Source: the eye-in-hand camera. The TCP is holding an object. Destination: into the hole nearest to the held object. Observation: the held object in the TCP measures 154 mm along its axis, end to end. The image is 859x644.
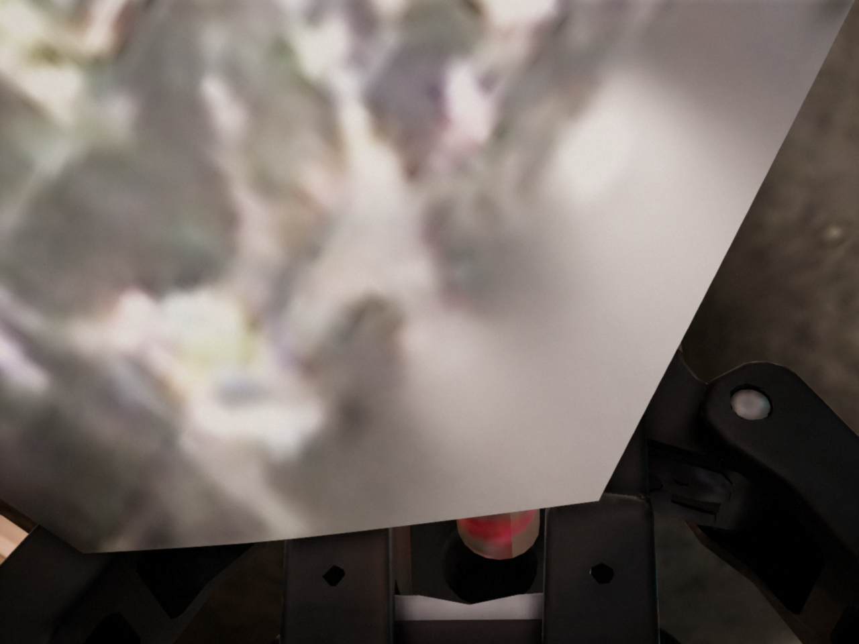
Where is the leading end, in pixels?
(498, 523)
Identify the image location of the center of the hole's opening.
(488, 561)
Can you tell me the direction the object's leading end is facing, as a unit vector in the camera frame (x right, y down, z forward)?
[0.10, 0.67, 0.74]
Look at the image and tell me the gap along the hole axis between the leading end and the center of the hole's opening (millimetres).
4
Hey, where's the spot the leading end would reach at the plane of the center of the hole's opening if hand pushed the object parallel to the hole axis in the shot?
(499, 530)
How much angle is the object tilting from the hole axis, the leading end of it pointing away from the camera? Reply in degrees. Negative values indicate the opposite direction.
-7
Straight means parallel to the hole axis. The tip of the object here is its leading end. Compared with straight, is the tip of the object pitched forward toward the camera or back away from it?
The tip is pitched forward toward the camera.
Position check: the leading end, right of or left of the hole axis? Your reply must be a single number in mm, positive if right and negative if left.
3
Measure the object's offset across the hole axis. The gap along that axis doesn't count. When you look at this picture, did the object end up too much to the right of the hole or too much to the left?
right
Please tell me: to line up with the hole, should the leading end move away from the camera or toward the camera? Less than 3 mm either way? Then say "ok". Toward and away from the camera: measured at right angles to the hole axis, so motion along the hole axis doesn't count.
toward
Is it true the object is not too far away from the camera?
No
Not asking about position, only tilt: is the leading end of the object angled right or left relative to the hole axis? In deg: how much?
1° left
